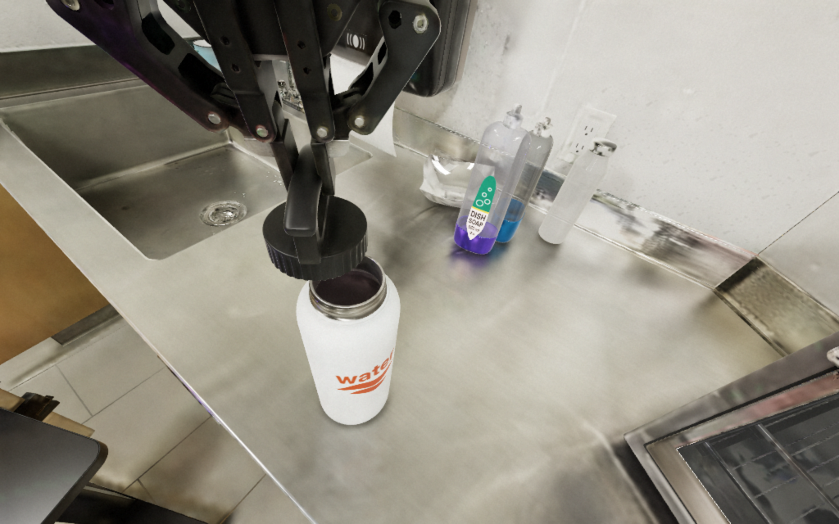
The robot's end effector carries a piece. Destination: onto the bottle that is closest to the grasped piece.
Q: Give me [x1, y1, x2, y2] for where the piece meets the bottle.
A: [220, 110, 460, 350]
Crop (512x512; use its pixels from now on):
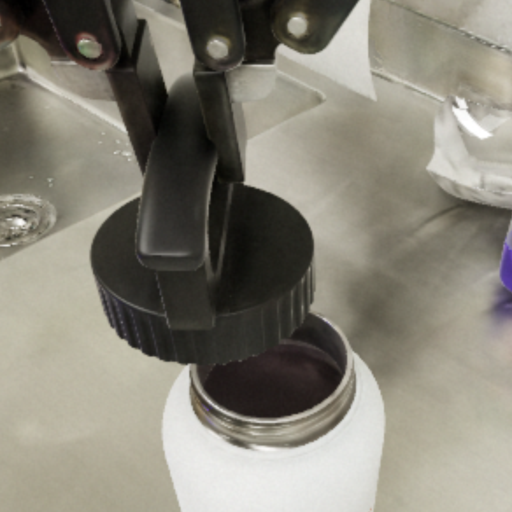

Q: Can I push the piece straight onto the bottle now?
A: Not yet. Shift the piece 18.3 mm to the right and 6.5 mm toward the viewer. Then guide it straight on.

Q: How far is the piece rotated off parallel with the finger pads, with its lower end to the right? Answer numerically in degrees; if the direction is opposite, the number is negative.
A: -3.1
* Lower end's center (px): (213, 289)
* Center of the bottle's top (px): (273, 357)
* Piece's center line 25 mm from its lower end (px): (204, 231)
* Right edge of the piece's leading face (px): (314, 280)
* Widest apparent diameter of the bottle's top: 162 px
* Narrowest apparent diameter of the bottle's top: 119 px
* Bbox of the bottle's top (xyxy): [191, 302, 353, 422]
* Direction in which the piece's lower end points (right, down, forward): [-0.12, 0.68, 0.72]
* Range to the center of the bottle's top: 25.3 cm
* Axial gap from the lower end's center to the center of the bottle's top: 31.3 mm
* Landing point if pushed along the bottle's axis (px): (222, 349)
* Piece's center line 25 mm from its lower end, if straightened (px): (204, 231)
